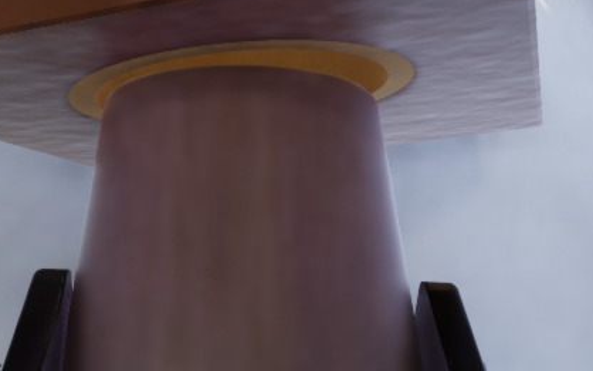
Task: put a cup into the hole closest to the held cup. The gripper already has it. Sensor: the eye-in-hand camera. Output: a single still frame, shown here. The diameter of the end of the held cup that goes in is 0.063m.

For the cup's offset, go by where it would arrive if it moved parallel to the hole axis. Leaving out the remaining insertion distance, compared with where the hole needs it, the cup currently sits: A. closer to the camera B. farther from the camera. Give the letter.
A
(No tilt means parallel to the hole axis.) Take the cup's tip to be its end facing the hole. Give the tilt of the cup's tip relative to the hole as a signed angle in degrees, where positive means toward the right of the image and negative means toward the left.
+4.7°
